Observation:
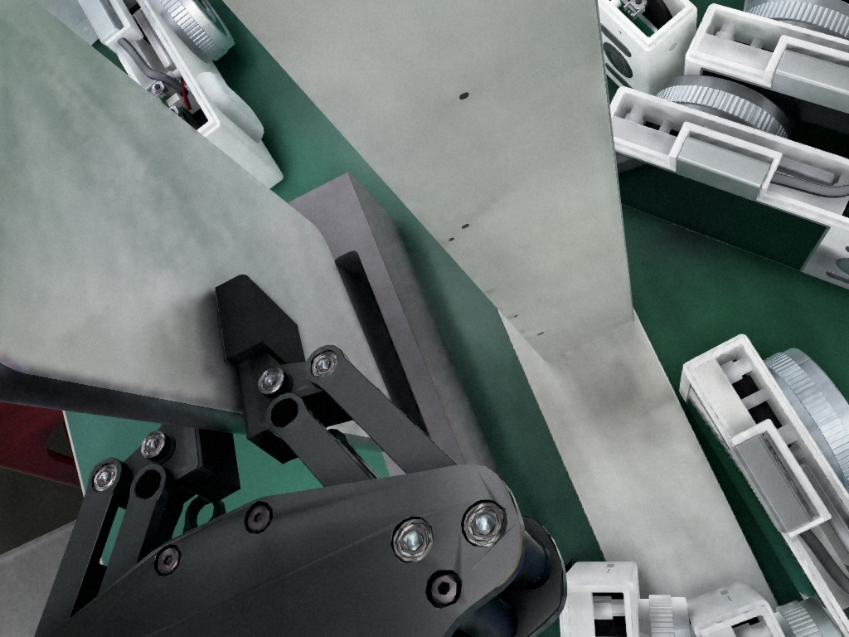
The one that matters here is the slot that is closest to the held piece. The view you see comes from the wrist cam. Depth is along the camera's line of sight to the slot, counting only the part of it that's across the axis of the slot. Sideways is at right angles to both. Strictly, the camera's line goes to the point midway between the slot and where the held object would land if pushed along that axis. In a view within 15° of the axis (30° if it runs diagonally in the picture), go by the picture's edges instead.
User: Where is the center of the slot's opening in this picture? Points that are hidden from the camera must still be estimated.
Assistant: [382, 353]
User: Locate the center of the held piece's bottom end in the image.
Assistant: [352, 337]
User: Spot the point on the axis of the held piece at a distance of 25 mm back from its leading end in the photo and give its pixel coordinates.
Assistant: [322, 322]
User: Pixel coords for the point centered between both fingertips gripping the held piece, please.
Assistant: [221, 322]
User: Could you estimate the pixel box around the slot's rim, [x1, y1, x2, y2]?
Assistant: [332, 248, 437, 466]
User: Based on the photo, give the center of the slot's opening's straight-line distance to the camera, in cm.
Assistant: 27.6 cm
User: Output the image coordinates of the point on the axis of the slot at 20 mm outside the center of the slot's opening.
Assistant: [362, 343]
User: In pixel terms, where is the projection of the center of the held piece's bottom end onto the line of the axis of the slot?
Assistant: [361, 342]
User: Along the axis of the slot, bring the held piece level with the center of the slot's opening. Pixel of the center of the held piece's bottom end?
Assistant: [374, 349]
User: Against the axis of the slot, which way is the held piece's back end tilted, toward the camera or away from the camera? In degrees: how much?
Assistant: Toward, 1 deg
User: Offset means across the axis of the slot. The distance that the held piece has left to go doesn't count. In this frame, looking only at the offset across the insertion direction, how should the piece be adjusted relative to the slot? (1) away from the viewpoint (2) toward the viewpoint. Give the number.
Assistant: 2
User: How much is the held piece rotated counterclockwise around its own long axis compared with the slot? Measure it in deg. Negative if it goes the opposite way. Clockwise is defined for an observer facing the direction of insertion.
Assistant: 1
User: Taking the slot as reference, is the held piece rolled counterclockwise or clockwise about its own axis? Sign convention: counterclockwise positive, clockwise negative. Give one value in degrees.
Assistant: 1
